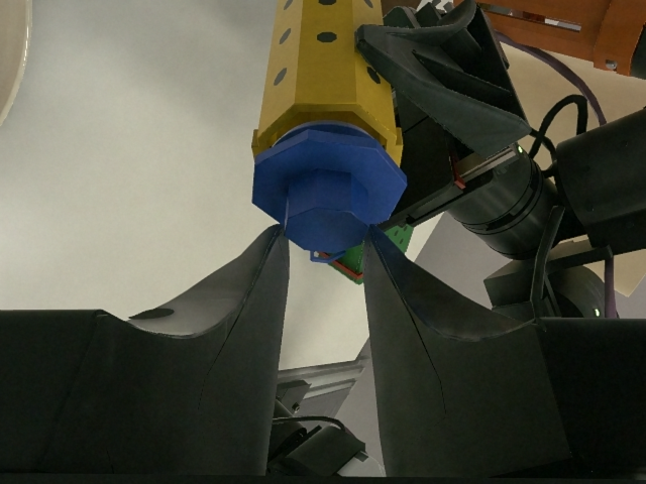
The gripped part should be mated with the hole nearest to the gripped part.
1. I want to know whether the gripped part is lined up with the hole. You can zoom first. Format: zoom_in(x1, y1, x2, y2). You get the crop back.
zoom_in(190, 20, 470, 300)
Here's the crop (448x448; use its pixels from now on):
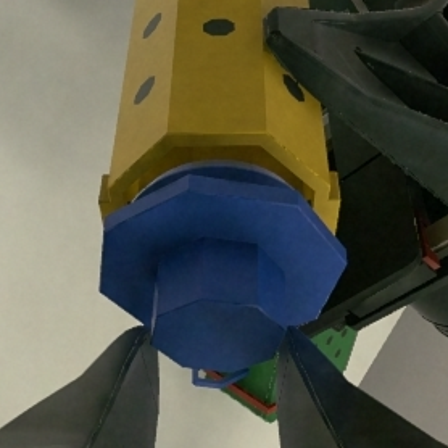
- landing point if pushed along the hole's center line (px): x=220, y=204
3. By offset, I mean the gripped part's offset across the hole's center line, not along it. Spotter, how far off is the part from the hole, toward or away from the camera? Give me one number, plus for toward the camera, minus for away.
+5.0 mm
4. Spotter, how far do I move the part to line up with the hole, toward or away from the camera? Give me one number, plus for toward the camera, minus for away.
-5.0 mm
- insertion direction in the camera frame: [0.02, -0.81, 0.58]
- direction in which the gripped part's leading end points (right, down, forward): [0.02, -0.86, 0.52]
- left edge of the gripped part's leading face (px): x=132, y=219
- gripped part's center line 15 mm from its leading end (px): x=218, y=279
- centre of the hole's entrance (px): x=218, y=222
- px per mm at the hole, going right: 4.6
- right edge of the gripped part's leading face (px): x=306, y=222
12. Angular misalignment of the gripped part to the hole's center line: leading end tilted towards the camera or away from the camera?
towards
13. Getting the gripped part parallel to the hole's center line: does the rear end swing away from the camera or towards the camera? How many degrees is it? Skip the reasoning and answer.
towards, 5°
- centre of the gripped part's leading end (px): x=219, y=221
